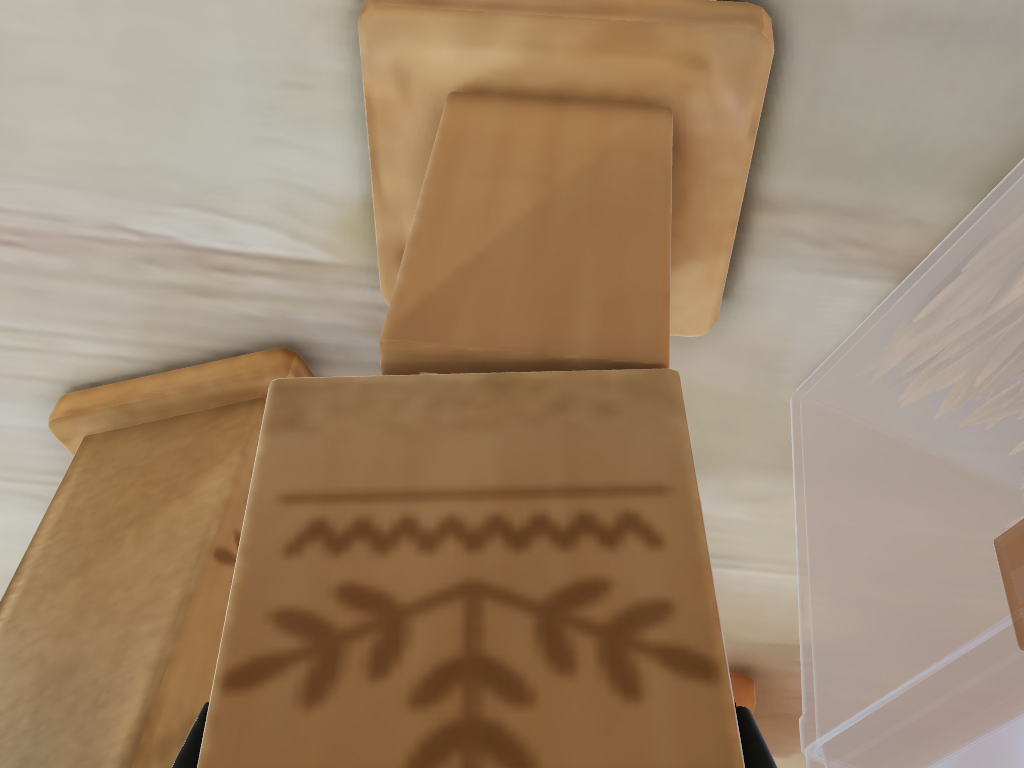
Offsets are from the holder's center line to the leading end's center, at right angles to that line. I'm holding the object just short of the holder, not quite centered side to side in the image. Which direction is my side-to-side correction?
Rightward.

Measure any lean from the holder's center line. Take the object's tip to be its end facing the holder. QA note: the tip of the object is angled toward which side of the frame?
Left

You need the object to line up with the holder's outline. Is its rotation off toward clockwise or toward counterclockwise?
It's off toward counterclockwise.

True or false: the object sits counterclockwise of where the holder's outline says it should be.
True.

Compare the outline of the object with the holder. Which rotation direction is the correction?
Clockwise

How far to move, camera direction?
4 mm toward the camera.

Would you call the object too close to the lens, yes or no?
No

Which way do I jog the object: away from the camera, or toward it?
toward
